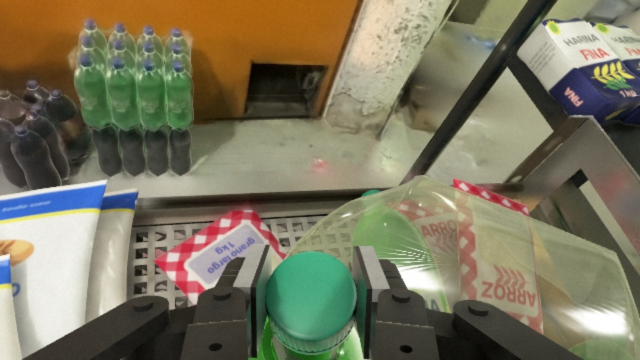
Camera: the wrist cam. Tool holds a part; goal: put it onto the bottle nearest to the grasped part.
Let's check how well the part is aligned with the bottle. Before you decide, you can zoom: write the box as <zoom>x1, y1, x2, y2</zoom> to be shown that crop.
<zoom>220, 190, 390, 360</zoom>
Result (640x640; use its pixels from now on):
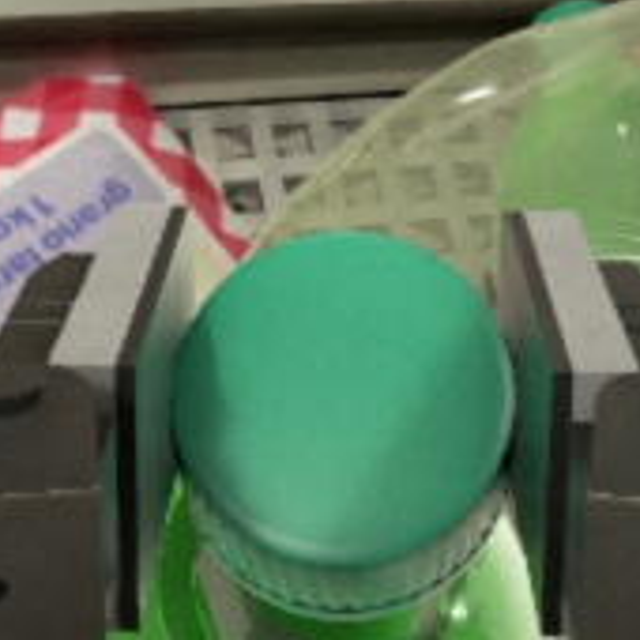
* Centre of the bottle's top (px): (349,530)
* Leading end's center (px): (347,445)
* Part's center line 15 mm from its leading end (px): (343,390)
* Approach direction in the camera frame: [-0.24, 0.59, 0.77]
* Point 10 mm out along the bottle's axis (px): (374,496)
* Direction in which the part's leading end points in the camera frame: [0.01, 0.57, 0.82]
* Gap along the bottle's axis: 8.1 mm
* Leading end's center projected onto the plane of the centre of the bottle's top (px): (328,475)

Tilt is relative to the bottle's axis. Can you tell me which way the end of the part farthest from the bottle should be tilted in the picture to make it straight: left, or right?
Right

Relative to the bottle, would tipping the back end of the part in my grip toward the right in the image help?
Yes

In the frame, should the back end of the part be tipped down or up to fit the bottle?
up

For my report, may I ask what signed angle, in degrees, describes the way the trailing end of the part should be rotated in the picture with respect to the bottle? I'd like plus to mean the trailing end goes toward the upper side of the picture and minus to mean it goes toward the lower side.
+3°

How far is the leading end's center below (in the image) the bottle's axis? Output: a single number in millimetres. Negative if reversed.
-5.2

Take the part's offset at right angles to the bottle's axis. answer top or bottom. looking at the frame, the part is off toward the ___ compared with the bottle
top
